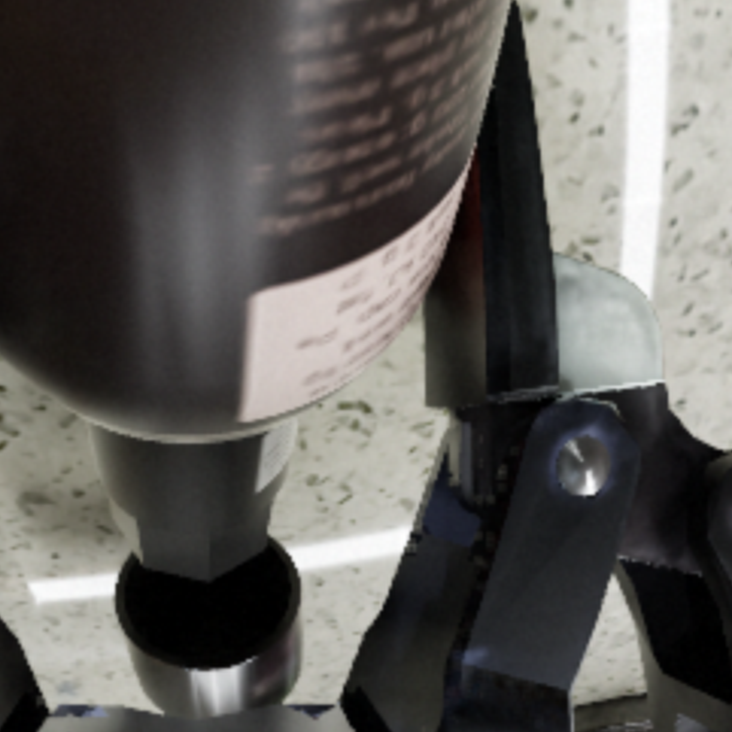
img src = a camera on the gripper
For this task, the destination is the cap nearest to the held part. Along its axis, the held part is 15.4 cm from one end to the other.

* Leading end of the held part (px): [195, 505]
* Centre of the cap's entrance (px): [207, 589]
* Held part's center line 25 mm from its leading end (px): [193, 435]
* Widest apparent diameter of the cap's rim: 168 px
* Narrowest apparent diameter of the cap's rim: 132 px
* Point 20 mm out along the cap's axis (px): [196, 519]
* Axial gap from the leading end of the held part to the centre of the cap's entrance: 16 mm
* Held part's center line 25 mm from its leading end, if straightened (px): [180, 398]
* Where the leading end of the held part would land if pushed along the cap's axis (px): [203, 561]
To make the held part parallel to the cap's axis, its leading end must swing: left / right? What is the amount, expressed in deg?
3° right
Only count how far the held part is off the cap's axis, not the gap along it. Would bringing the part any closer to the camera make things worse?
No
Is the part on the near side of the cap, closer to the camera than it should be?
No
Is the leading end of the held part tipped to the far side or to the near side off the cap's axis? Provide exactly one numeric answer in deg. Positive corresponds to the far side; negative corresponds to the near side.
17
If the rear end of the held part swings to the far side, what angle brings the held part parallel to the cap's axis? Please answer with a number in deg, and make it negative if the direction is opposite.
17
